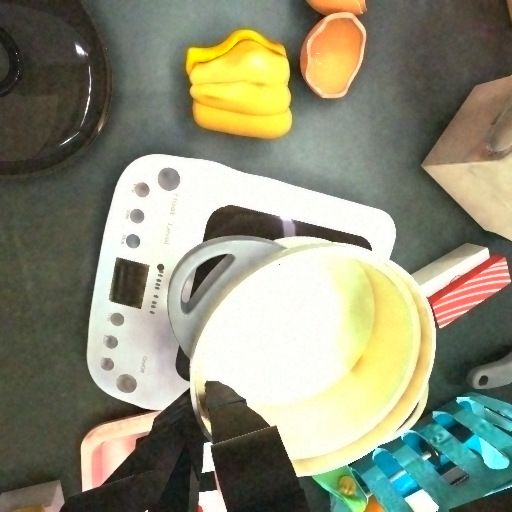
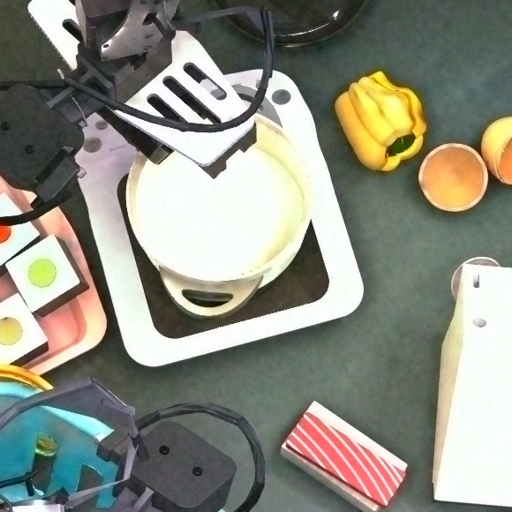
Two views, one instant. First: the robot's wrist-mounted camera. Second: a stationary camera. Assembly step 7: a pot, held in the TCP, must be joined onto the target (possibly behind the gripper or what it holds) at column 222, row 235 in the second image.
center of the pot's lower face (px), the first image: (285, 317)
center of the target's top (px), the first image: (277, 308)
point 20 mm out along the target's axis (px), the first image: (289, 321)
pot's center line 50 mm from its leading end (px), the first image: (316, 364)
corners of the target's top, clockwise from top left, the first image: (192, 155), (405, 214), (339, 417), (139, 411)
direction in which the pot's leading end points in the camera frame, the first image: [-0.21, -0.26, 0.94]
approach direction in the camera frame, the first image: [-0.27, -0.23, 0.93]
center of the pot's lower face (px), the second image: (223, 225)
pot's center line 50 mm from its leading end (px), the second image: (219, 196)
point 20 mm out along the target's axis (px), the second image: (222, 225)
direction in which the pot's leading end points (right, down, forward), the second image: [0.02, 0.37, 0.93]
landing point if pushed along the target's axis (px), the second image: (222, 233)
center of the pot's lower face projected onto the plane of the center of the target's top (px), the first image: (276, 307)
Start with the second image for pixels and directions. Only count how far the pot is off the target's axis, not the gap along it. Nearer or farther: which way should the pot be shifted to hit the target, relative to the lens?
Nearer
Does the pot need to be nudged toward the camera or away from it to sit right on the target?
Toward it
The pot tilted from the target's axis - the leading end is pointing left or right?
right
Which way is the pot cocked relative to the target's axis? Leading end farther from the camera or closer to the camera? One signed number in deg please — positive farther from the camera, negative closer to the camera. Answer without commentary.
-2
